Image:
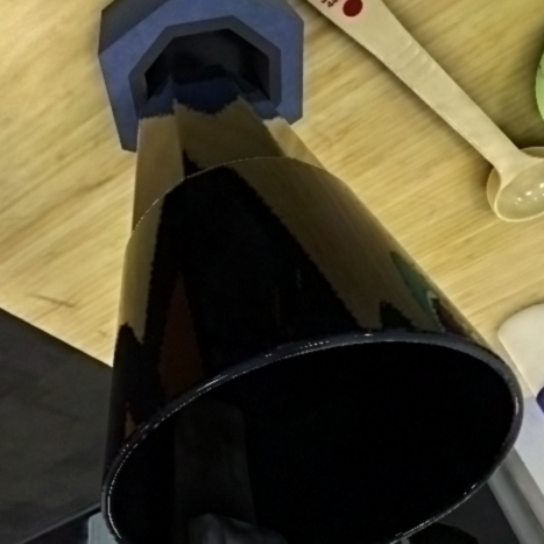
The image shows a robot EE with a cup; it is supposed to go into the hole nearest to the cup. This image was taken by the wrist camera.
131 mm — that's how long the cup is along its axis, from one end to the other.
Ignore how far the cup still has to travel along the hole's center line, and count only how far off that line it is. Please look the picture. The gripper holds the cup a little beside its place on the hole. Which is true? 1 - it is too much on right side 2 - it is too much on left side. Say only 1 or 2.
2
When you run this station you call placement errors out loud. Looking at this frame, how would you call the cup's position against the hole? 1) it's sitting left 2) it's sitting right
1
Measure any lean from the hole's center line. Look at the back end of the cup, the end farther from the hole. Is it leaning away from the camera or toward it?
Toward it
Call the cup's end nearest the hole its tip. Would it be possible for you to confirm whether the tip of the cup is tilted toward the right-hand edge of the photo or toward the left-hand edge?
It is tilted toward the left-hand edge.
